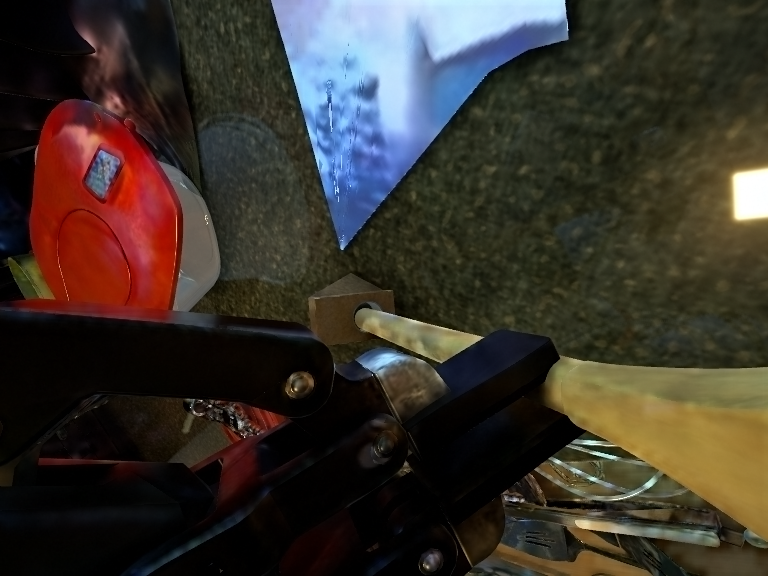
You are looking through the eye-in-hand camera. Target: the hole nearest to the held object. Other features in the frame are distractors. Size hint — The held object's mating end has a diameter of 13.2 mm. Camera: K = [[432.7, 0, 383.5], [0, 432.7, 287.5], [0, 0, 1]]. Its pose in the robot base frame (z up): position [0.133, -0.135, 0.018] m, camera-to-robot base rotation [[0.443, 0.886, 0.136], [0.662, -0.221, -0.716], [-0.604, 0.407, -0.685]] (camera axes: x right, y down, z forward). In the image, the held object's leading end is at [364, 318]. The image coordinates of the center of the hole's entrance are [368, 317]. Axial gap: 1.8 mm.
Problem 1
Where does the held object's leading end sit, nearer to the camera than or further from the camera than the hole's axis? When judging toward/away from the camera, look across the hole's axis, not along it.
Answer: nearer

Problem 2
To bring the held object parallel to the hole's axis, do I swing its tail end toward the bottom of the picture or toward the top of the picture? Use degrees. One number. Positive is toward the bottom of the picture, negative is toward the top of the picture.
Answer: -1

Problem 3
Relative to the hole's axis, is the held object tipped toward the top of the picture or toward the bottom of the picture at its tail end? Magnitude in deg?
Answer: 1° down

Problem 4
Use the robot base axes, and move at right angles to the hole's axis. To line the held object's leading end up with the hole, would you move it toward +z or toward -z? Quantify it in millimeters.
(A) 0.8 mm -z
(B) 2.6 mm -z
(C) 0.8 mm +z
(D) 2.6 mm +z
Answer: B

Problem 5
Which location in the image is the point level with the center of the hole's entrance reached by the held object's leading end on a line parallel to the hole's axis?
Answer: [363, 318]

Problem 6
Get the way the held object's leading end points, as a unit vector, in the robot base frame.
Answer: [-0.01, -0.88, -0.48]

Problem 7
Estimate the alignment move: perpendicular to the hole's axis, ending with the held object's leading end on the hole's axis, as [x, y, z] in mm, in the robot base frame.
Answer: [0.8, 1.4, -2.6]

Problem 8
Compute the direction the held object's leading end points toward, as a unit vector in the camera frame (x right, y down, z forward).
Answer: [-0.29, -0.01, 0.96]

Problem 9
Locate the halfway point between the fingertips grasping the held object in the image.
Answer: [541, 371]

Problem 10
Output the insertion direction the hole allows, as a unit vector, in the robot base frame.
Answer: [0.00, -0.88, -0.47]
